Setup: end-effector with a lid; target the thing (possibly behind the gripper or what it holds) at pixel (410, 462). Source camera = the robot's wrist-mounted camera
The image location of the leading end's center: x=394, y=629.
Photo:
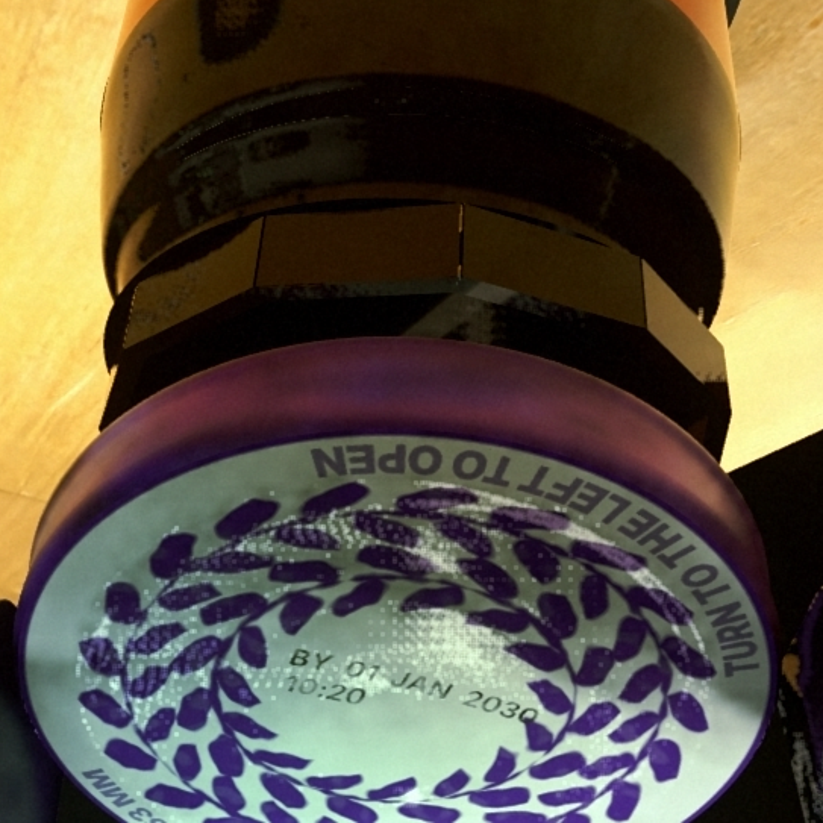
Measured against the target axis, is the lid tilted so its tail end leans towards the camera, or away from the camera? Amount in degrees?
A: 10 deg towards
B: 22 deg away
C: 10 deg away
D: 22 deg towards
D
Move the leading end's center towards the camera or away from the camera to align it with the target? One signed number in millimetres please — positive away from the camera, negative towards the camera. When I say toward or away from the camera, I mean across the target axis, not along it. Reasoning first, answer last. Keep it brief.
Leading end at x=394, y=629, target at x=410, y=462
Gap along the axis ≈ 15.9 mm
Pushed straight on, it lands at x=403, y=475
Its miss has a component of 13.0 px away from the camera
Scale that way ≈ 4.52 px/mm
Offset = 13.0 / 4.52 = 2.9 mm
Answer: -2.9
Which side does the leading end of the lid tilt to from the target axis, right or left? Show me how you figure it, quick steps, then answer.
Leading end at x=394, y=629
10 mm back along its center line: x=393, y=721
If it were straight, that would be at x=388, y=740
The difference has a component of 3.4 px right
At about 11.57 px/mm, that's 3.4 / 11.57 = 0.3 mm
Its tail end leans asin(0.3 / 10) = 2° that way, so its leading end points left
Answer: left
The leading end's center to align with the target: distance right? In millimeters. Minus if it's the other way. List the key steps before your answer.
Leading end at x=394, y=629, target at x=410, y=462
Gap along the axis ≈ 15.9 mm
Pushed straight on, it lands at x=403, y=475
Its miss has a component of 6.6 px left
Scale that way ≈ 10.09 px/mm
Offset = 6.6 / 10.09 = 0.7 mm
Answer: 0.7
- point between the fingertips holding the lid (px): x=403, y=563
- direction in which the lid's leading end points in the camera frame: [0.03, -0.60, 0.80]
